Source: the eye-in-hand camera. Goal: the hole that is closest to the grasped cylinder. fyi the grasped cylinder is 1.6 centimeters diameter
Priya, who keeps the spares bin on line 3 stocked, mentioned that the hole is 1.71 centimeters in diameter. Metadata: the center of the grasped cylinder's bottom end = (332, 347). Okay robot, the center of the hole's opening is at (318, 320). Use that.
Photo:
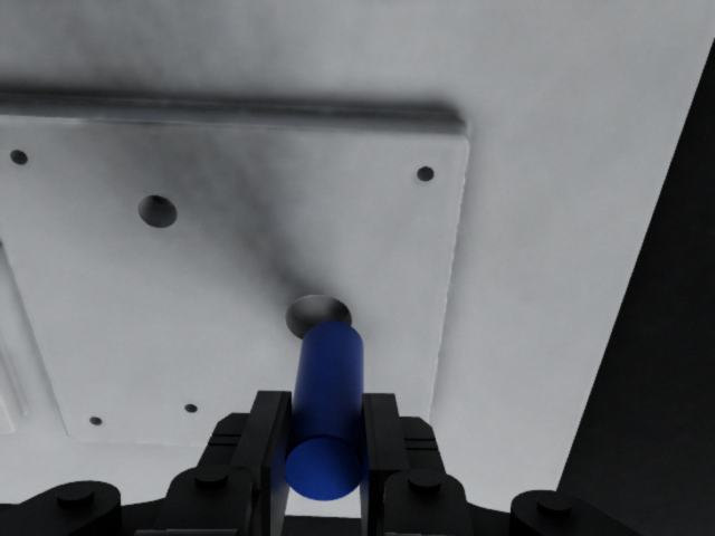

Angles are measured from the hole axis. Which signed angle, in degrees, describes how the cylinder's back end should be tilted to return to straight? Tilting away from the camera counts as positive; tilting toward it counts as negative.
+16°
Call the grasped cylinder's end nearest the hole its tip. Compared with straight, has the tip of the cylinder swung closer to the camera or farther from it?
farther
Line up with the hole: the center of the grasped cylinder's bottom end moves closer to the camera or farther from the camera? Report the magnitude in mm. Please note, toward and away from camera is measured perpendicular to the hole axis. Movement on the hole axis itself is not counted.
3 mm closer
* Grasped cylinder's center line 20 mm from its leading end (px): (329, 389)
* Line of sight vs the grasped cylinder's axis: 29°
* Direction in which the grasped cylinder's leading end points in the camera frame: [0.01, -0.39, 0.92]
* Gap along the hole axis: 6 mm
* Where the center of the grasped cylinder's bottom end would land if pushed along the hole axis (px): (333, 330)
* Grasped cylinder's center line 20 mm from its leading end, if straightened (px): (328, 407)
